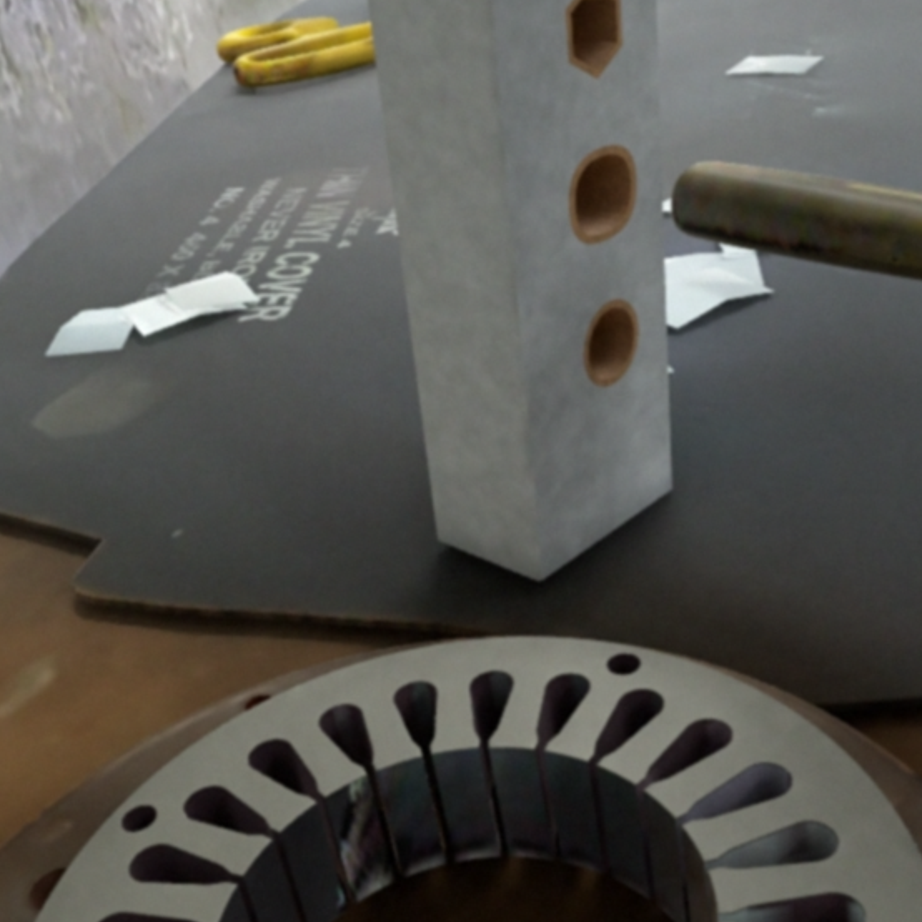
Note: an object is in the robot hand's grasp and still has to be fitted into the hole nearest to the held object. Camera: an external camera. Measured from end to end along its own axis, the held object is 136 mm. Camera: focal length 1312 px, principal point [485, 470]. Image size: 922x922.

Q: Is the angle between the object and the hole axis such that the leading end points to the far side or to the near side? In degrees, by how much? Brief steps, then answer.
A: If it were straight, the object would be seen about 56° from end-on
It's seen about 57° from end-on
Its back end leans 57 - 56 = 1° to the far side, so its leading end points to the near side
Answer: 1° to the near side
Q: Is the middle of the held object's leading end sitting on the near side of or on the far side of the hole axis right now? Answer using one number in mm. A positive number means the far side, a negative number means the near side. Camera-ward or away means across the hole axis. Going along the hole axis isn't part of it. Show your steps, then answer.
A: Leading end at [685, 196], hole at [603, 194]
Gap along the axis ≈ 11.2 mm
Pushed straight in, it lands at [627, 187]
Its miss has a component of 21.8 px to the far side
Scale that way ≈ 3.82 px/mm
Offset = 21.8 / 3.82 = 5.7 mm
Answer: 5.7
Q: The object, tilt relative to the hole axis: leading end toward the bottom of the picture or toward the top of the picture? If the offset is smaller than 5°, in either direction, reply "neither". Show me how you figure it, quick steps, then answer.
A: Leading end at [685, 196]
30 mm back along its center line: [866, 227]
If it were straight, that would be at [866, 223]
The difference has a component of 3.2 px toward the bottom of the picture
At about 7.43 px/mm, that's 3.2 / 7.43 = 0.4 mm
Its back end leans asin(0.4 / 30) = 1° that way, so its leading end points toward the top of the picture
Answer: neither
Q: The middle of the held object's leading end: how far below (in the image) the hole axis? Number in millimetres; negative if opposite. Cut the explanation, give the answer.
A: -1.6
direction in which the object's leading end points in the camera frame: [-0.74, -0.27, 0.62]
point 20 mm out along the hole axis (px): [712, 211]
